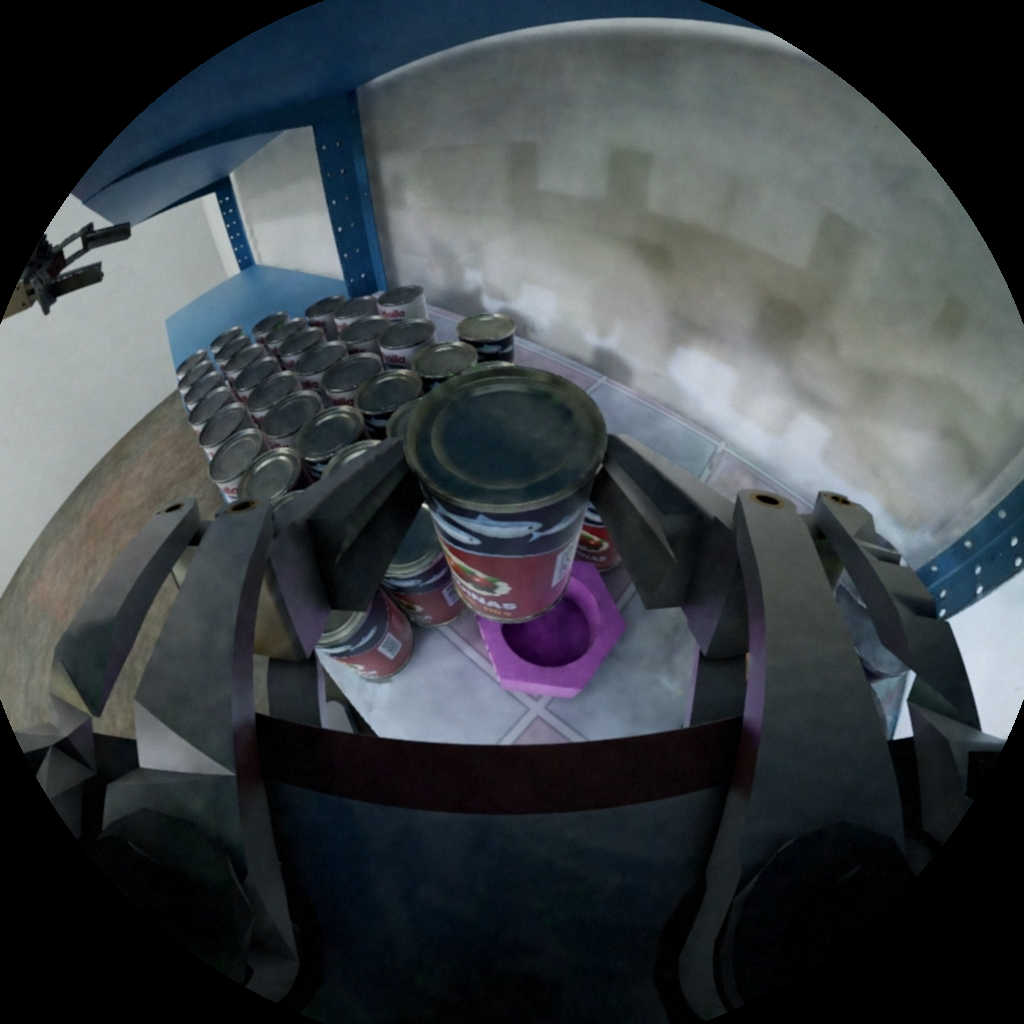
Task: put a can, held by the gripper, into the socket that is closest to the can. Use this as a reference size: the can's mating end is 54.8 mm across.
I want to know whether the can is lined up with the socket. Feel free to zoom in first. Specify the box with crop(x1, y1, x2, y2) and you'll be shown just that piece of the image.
crop(290, 250, 720, 680)
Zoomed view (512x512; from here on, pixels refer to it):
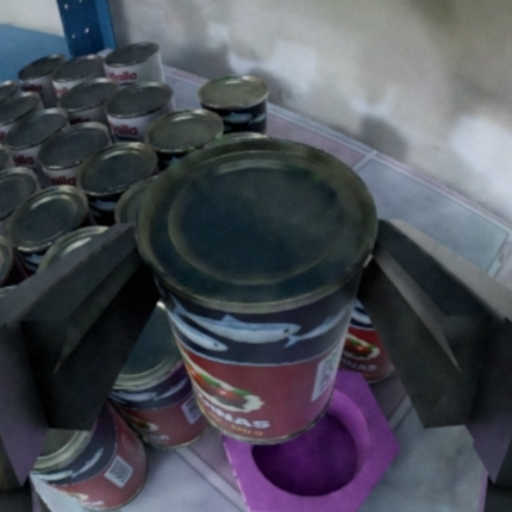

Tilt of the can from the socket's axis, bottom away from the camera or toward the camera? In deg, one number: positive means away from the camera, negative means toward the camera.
1

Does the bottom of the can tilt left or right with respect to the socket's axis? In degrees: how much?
0 deg

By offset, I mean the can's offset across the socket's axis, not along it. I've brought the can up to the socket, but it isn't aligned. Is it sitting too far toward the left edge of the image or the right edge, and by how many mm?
The left edge, 22.1 mm

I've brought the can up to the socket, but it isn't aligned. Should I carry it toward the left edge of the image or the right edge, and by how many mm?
The right edge, 22.1 mm

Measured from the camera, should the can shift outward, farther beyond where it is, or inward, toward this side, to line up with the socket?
Inward

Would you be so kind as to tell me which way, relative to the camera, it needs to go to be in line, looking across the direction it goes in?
Toward the camera
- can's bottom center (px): [263, 376]
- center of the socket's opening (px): [309, 437]
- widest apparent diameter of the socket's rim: 120 px
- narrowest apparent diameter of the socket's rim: 112 px
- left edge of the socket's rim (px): [249, 431]
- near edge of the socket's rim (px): [304, 496]
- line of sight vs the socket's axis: 19 deg
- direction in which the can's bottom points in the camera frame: [0.02, 0.56, 0.83]
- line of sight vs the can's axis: 25 deg
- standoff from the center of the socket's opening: 49.1 mm
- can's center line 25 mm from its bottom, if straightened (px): [262, 343]
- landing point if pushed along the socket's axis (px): [265, 421]
